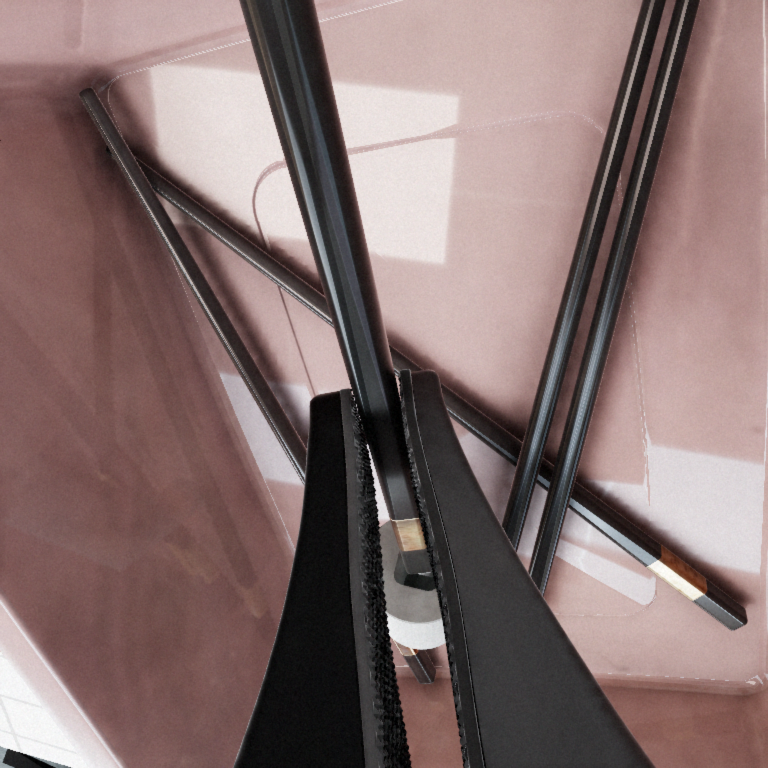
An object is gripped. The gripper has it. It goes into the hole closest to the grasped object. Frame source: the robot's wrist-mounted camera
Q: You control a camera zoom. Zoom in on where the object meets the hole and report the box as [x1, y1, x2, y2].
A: [390, 520, 490, 620]
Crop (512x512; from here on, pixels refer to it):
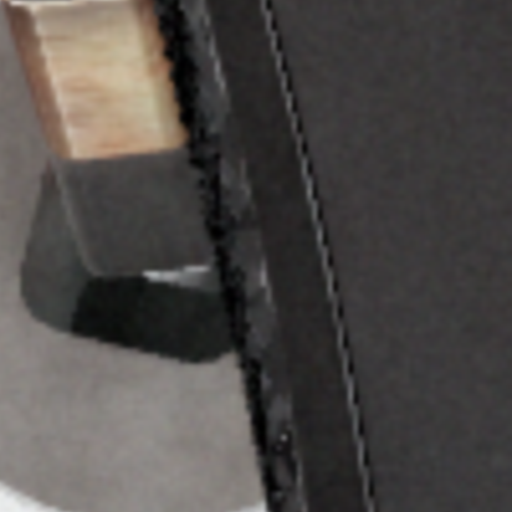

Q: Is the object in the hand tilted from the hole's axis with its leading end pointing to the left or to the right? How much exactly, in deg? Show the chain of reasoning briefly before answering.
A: Leading end at [147, 207]
10 mm back along its center line: [130, 140]
If it were straight, that would be at [143, 155]
The difference has a component of 13.0 px to the left
At about 21.38 px/mm, that's 13.0 / 21.38 = 0.6 mm
Its rear end leans asin(0.6 / 10) = 3° that way, so its leading end points to the right
=> 3° right

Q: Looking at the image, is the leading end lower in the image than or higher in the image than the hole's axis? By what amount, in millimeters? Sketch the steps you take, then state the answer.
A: Leading end at [147, 207], hole at [147, 233]
Gap along the axis ≈ 3.4 mm
Pushed straight in, it lands at [148, 223]
Its miss has a component of 9.5 px toward the top of the picture
Scale that way ≈ 20.09 px/mm
Offset = 9.5 / 20.09 = 0.5 mm
=> 0.5 mm higher

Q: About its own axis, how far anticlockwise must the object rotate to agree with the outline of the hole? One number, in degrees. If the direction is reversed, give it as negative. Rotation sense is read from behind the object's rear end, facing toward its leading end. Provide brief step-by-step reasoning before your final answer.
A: Across its leading end, its midline runs from [77, 215] to [218, 199]
Matched to the hole, that would run from [78, 192] to [217, 222]
So it's rolled about 19° anticlockwise
=> -19

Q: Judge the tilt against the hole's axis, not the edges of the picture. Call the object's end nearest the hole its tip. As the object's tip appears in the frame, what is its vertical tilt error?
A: Tip tilted down

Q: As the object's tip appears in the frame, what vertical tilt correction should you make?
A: Tip tilted up
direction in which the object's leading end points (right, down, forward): [0.12, 0.52, 0.85]
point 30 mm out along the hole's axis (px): [134, 67]
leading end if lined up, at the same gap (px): [146, 217]
